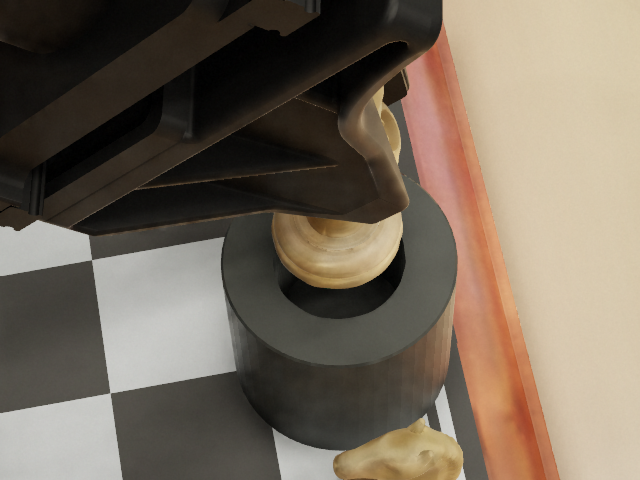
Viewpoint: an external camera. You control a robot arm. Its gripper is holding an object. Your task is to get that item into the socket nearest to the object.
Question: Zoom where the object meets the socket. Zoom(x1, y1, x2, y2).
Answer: zoom(220, 160, 450, 390)
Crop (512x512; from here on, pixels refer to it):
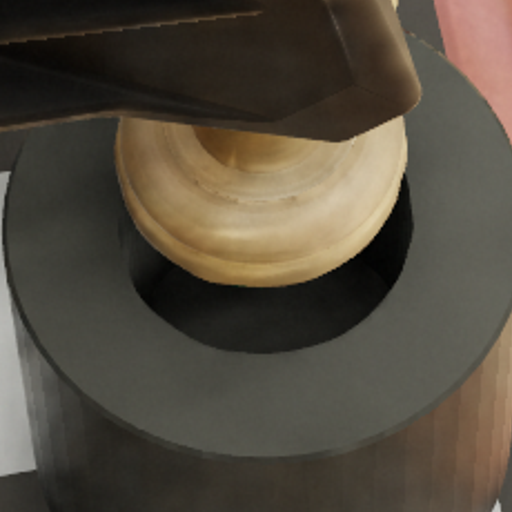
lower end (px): [260, 156]
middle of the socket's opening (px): [265, 220]
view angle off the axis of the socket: 27°
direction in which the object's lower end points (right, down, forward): [0.00, 0.39, 0.92]
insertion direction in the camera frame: [0.02, 0.46, 0.89]
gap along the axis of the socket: 11.4 mm
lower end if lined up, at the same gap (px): [263, 170]
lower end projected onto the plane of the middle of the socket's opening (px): [261, 206]
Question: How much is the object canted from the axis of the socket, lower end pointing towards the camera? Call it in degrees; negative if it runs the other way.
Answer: -5
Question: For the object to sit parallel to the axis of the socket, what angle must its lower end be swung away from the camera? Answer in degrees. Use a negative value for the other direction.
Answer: -5
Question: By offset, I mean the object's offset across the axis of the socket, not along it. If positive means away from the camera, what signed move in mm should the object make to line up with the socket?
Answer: -1.6 mm
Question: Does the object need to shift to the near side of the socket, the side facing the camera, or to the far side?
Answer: near
